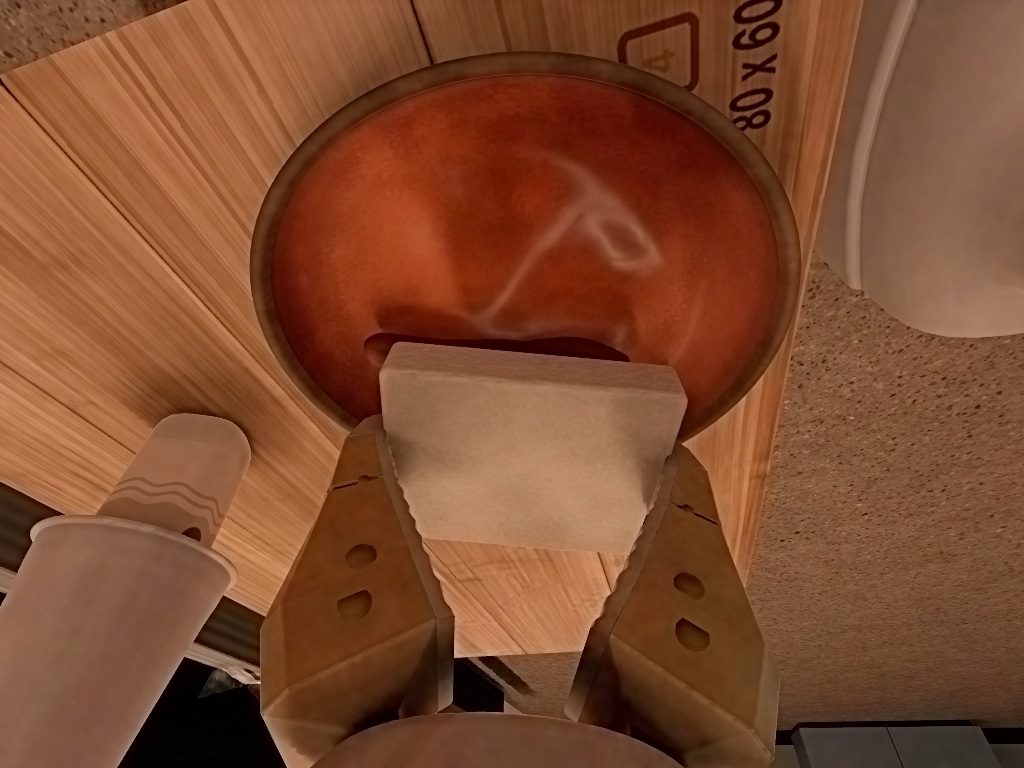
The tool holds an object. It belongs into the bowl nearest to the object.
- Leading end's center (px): (526, 440)

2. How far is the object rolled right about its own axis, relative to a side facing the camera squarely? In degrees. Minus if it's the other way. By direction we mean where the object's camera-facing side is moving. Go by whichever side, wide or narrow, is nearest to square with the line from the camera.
+4
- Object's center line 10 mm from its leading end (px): (525, 458)

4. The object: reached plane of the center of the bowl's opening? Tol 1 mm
No

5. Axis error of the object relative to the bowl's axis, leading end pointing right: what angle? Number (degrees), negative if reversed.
+1
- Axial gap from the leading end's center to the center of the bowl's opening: 35.9 mm

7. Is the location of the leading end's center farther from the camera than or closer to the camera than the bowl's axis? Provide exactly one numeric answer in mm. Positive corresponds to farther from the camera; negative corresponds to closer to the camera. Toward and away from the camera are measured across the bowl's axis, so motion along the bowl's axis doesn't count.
+12.6
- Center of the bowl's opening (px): (520, 349)
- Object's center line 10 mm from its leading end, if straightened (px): (525, 462)
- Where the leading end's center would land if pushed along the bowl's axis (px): (526, 371)
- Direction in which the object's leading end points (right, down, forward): [0.04, -0.56, 0.82]

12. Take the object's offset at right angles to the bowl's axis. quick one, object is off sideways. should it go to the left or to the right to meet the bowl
to the left

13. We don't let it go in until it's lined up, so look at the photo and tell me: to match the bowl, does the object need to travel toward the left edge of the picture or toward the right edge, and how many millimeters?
Toward the left edge, 2.6 mm

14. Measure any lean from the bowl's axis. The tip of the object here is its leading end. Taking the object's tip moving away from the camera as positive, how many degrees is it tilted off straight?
13°
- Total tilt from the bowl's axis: 13 degrees
